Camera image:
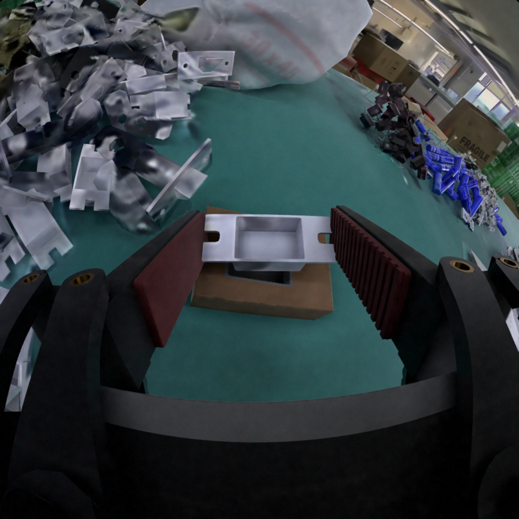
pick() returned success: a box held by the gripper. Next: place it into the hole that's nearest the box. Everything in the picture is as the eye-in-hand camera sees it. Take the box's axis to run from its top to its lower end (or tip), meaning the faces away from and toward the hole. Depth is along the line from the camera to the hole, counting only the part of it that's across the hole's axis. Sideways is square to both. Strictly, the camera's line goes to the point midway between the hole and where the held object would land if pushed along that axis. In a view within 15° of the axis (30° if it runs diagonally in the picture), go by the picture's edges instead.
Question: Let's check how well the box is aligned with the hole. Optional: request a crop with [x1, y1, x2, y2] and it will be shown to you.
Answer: [200, 200, 340, 340]
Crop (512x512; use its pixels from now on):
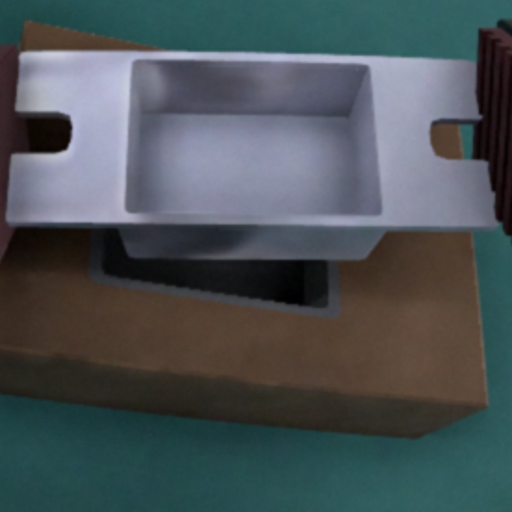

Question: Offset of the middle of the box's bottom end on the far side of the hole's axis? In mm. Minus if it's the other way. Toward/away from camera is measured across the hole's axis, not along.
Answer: 0

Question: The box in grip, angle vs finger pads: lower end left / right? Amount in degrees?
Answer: left, 4.0°

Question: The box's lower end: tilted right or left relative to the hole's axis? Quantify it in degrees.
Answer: right, 12.5°

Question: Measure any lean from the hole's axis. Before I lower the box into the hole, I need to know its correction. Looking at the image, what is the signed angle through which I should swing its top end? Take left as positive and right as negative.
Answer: -12.5°

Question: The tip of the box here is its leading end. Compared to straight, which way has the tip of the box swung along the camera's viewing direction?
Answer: Away from the camera

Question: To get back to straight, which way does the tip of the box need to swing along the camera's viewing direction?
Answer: Toward the camera

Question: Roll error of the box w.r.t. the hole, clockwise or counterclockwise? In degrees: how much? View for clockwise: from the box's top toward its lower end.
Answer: counterclockwise, 2.1°

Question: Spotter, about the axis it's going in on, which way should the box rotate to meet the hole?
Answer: Clockwise

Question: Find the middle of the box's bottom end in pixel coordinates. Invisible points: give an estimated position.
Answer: [246, 184]

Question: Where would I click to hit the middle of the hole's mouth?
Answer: [221, 215]

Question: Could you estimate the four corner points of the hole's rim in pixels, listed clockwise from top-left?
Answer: [114, 122], [324, 164], [328, 309], [101, 274]

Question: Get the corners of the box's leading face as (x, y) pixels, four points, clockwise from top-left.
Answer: [132, 111], [356, 114], [367, 262], [125, 260]

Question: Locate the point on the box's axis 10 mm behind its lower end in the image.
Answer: [251, 151]

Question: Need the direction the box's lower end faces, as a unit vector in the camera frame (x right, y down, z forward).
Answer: [-0.03, 0.39, 0.92]

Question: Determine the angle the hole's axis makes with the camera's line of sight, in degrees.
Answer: 32.5°

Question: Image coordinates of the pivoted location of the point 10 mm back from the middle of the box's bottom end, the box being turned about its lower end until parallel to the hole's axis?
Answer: [273, 149]

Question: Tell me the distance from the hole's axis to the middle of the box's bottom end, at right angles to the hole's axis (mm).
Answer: 0 mm
